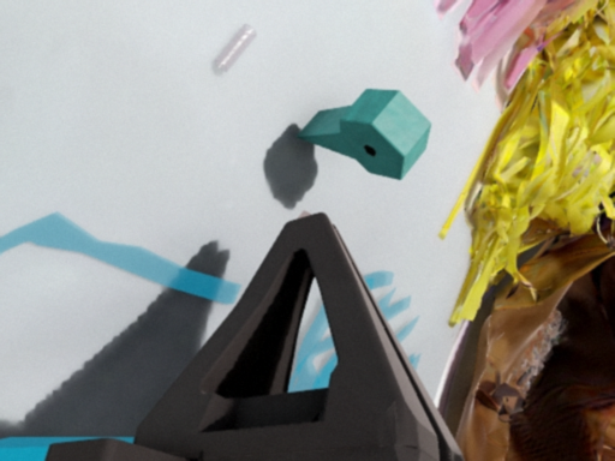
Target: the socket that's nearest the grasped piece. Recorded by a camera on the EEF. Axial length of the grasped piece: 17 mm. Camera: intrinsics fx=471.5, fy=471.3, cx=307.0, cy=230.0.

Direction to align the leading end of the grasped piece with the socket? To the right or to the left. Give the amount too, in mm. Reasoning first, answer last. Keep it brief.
Leading end at (307, 214), socket at (370, 150)
Gap along the axis ≈ 33.0 mm
Pushed straight in, it lands at (365, 146)
Its miss has a component of 6.9 px to the left
Scale that way ≈ 2.83 px/mm
Offset = 6.9 / 2.83 = 2.4 mm
=> right, 2.4 mm
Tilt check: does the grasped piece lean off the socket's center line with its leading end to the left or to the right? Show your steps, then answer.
Leading end at (307, 214)
10 mm back along its center line: (293, 239)
If it were straight, that would be at (289, 236)
The difference has a component of 4.5 px to the right
At about 3.04 px/mm, that's 4.5 / 3.04 = 1.5 mm
Its back end leans asin(1.5 / 10) = 9° that way, so its leading end points to the left
=> left
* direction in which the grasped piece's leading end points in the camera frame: [0.48, -0.82, 0.32]
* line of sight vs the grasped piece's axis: 70°
